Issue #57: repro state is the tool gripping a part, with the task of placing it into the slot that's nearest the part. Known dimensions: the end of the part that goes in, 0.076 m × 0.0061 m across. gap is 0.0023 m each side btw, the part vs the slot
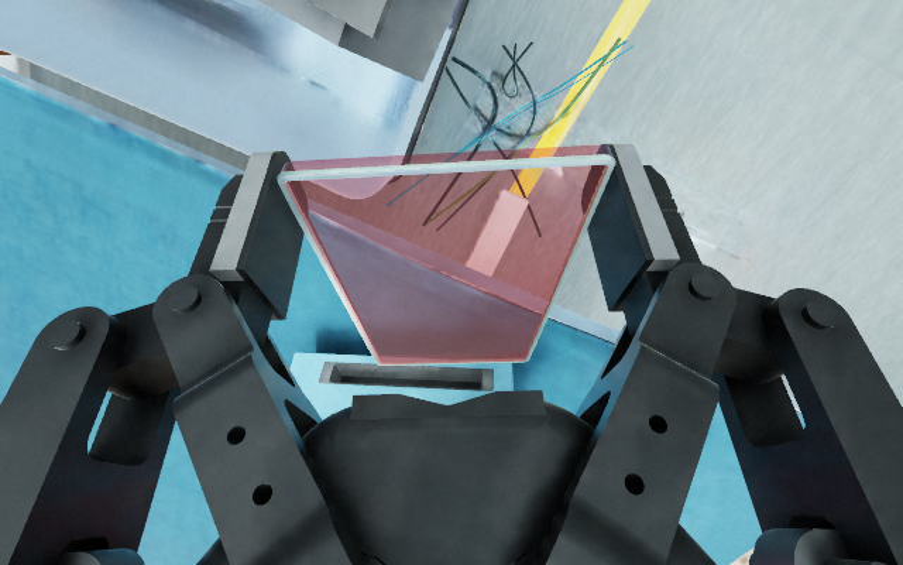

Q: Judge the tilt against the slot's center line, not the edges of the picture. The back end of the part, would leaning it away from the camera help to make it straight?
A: Yes
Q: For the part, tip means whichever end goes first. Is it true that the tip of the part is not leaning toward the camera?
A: Yes
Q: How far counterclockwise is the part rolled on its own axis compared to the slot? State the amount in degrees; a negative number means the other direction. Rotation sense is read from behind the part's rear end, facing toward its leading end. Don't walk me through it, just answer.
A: 4
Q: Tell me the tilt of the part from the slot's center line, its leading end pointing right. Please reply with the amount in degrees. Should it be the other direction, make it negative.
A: 1
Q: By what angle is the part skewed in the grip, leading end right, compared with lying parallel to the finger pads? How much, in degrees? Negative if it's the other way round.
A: 1
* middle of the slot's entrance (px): x=406, y=376
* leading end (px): x=453, y=359
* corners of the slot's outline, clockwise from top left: x=333, y=363, x=483, y=369, x=483, y=389, x=328, y=382
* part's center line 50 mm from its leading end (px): x=451, y=310
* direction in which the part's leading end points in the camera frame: [0.02, 0.55, 0.84]
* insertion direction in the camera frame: [0.00, 0.59, 0.81]
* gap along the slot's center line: 13.9 mm
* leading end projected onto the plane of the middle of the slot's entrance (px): x=453, y=370
